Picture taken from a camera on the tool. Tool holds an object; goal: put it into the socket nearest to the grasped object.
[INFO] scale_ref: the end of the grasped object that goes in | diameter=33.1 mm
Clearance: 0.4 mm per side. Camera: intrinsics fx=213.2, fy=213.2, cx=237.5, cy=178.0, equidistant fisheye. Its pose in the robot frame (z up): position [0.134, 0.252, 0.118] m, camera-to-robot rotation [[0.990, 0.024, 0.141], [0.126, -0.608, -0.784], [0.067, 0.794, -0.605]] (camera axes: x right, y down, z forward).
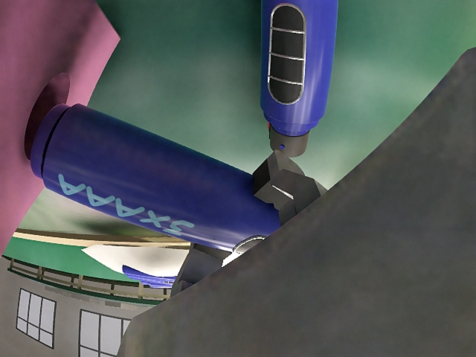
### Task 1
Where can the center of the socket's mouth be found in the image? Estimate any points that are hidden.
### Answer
[48, 116]
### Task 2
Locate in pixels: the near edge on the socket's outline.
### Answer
[33, 107]
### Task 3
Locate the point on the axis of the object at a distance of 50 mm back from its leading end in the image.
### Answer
[162, 185]
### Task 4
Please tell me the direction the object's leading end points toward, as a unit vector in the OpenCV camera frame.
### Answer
[-0.78, -0.34, -0.52]
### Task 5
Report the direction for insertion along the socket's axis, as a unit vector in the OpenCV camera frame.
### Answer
[-0.77, -0.34, -0.54]
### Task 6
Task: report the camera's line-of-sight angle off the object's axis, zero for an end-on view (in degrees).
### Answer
69.6°
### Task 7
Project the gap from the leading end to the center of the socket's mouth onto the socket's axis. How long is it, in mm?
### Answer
3 mm
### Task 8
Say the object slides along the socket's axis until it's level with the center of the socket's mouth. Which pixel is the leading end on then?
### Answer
[39, 135]
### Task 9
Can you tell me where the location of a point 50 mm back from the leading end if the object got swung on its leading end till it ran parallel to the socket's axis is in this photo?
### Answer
[161, 185]
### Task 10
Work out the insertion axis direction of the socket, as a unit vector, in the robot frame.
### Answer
[-0.85, 0.53, 0.00]
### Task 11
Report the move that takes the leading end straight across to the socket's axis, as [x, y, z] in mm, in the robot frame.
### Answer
[2.0, 3.2, -6.4]
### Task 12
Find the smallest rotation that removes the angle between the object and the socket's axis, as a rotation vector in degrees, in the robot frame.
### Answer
[0, 0, -1]
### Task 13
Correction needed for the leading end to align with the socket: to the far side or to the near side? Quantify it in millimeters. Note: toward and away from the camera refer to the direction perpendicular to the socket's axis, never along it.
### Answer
Far side, 1 mm
